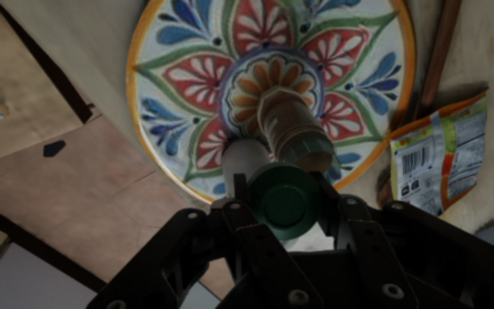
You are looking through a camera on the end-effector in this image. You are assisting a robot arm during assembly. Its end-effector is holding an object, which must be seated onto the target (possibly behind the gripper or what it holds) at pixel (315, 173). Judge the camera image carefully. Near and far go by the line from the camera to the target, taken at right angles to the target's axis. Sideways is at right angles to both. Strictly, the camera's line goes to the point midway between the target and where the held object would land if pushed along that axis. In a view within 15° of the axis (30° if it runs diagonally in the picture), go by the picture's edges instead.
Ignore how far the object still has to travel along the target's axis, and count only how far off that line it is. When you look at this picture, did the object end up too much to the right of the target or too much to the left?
left
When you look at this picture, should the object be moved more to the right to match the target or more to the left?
right
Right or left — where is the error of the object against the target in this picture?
Left
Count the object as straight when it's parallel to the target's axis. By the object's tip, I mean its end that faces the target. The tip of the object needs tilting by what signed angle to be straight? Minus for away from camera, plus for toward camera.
+22°
